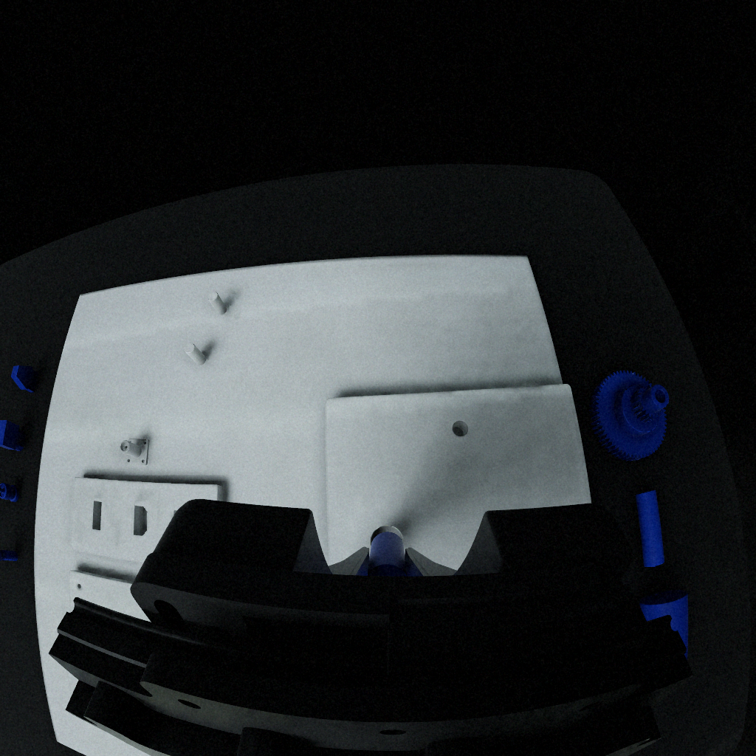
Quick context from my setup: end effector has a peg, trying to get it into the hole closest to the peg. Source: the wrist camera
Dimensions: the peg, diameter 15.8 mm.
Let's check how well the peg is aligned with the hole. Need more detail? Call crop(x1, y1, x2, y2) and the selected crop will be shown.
crop(330, 500, 430, 600)
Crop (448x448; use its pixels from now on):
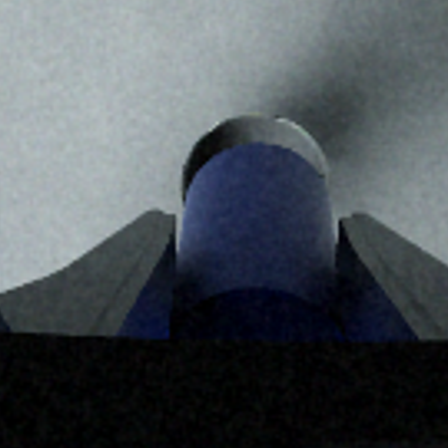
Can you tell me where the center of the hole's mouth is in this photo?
(256, 185)
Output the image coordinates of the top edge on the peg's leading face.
(257, 141)
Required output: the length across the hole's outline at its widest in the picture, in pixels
148 px
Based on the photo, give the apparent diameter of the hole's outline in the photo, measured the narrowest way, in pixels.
140 px
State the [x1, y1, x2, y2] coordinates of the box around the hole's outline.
[183, 115, 328, 255]
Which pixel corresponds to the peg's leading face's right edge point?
(330, 208)
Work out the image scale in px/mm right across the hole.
8.7
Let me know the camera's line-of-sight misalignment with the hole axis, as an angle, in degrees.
1.7°
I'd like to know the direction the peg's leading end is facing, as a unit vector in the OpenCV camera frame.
[0.03, 0.14, 0.99]
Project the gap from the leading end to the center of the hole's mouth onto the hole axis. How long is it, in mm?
Can't tell exactly from nearly end-on: probably 7 to 29 mm. A look from the side would help.
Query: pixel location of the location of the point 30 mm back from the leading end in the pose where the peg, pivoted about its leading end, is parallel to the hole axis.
(262, 221)
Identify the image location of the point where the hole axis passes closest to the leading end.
(257, 188)
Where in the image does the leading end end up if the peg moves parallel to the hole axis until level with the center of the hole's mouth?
(256, 205)
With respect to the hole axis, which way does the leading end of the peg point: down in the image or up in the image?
Up
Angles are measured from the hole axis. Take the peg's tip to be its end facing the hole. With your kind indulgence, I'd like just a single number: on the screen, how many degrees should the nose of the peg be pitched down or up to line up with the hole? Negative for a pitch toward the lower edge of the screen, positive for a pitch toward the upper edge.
-14.7°
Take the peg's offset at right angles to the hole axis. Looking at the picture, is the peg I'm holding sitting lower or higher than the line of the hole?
lower
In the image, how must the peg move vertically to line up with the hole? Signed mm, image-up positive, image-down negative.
+2.3 mm
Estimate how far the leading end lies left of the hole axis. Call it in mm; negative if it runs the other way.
0.0
